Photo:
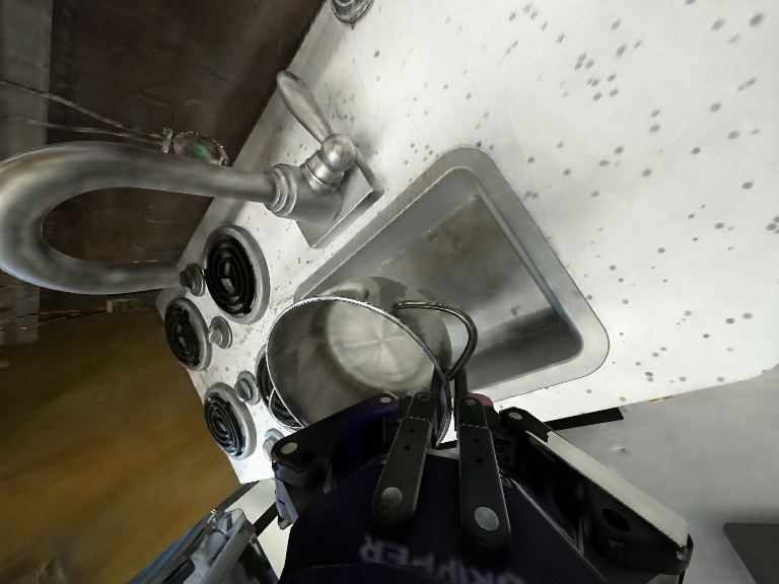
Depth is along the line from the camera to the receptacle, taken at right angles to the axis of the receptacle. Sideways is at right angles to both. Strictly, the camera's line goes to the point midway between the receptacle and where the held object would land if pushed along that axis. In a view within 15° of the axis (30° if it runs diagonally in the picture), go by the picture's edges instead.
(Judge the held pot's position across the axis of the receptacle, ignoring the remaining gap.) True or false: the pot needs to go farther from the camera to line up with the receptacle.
False

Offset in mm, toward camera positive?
-11.9 mm

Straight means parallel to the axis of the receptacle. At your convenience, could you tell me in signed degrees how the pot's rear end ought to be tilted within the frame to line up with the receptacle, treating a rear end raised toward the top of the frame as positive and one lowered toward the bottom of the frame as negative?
+13°

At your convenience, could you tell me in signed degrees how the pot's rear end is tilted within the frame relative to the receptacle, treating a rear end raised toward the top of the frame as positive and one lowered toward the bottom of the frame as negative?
-13°

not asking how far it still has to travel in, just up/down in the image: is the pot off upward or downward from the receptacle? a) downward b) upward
a

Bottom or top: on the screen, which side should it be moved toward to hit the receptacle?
top

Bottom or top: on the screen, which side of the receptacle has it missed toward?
bottom
